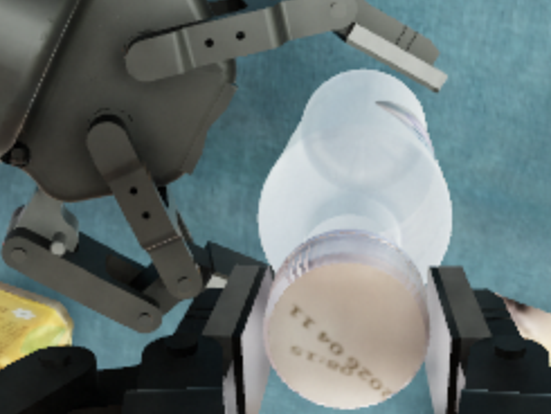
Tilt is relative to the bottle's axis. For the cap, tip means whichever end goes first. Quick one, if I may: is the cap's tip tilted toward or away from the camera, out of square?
Away
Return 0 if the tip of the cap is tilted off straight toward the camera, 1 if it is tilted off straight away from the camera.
1
